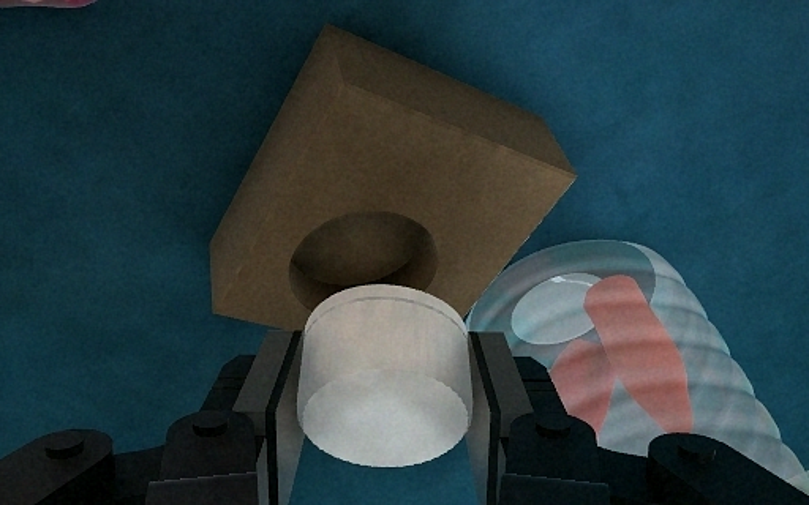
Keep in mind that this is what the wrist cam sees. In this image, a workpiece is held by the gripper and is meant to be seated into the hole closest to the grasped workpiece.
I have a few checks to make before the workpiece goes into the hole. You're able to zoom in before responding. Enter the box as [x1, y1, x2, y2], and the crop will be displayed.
[180, 110, 570, 500]
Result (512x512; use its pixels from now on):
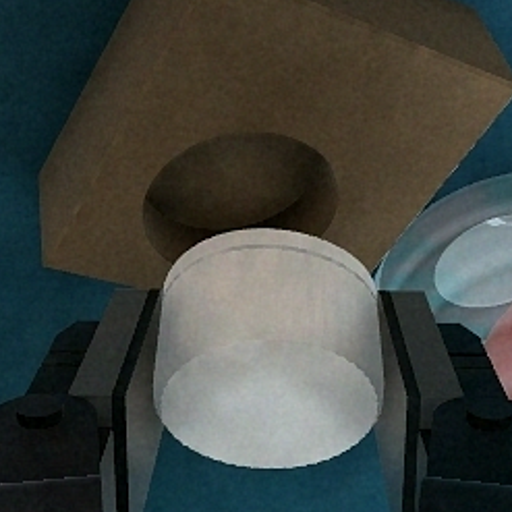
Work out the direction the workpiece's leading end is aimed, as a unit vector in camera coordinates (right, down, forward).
[-0.01, -0.67, 0.74]
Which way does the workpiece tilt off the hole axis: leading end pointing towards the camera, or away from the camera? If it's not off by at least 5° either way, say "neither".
neither
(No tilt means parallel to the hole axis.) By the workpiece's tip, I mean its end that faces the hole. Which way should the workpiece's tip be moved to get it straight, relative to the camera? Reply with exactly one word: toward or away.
toward
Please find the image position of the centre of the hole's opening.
(242, 207)
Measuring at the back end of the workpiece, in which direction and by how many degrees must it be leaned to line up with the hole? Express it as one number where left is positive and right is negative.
-11°
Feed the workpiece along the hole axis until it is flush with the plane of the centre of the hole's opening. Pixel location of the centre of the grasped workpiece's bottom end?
(245, 201)
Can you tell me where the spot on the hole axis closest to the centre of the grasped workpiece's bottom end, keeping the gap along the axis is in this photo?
(266, 304)
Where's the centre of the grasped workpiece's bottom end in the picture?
(270, 298)
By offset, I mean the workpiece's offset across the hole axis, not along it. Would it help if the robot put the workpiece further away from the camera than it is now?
Yes
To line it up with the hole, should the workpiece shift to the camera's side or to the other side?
the other side
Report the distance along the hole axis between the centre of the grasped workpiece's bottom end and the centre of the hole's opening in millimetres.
21.9 mm
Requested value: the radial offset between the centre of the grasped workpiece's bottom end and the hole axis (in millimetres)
1.4 mm
